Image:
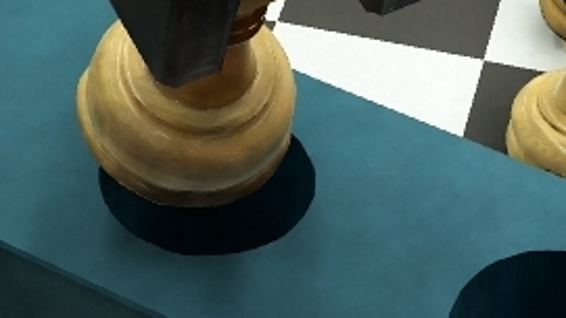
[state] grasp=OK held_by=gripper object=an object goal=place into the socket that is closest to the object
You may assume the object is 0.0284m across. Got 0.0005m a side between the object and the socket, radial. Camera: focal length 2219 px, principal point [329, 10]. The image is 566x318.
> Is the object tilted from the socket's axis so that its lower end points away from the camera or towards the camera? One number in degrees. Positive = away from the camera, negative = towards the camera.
15.6
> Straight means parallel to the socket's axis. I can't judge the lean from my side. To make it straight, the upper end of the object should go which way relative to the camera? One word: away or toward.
away
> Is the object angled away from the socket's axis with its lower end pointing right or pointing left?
left
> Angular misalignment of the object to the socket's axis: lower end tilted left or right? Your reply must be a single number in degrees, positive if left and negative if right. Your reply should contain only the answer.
8.3
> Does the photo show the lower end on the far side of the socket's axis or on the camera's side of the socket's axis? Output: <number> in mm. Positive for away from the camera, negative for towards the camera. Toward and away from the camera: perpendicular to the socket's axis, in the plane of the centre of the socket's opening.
-2
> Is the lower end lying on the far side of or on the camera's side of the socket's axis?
camera's side
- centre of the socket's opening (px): [208, 178]
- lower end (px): [184, 117]
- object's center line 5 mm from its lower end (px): [189, 96]
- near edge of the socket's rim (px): [207, 256]
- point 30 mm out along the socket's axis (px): [211, 4]
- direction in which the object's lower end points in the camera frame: [-0.20, 0.58, 0.79]
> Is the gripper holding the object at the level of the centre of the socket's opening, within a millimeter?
no
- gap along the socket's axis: 13 mm
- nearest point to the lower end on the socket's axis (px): [209, 108]
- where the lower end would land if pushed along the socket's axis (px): [183, 188]
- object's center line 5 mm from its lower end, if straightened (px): [184, 88]
